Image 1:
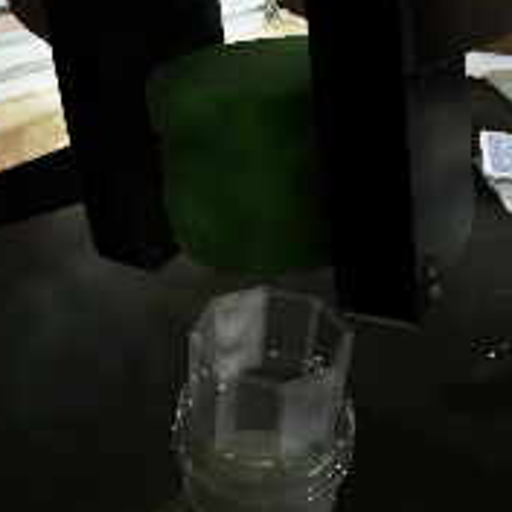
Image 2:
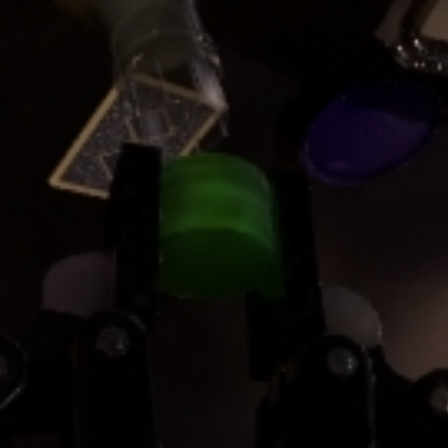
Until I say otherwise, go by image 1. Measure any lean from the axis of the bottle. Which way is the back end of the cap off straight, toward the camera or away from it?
Away from the camera, by 2°.
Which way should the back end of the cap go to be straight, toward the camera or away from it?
Toward the camera, by 2°.
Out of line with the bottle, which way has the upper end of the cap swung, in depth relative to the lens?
Away from the lens
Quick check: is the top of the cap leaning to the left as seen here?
Yes.
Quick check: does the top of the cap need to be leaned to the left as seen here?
No.
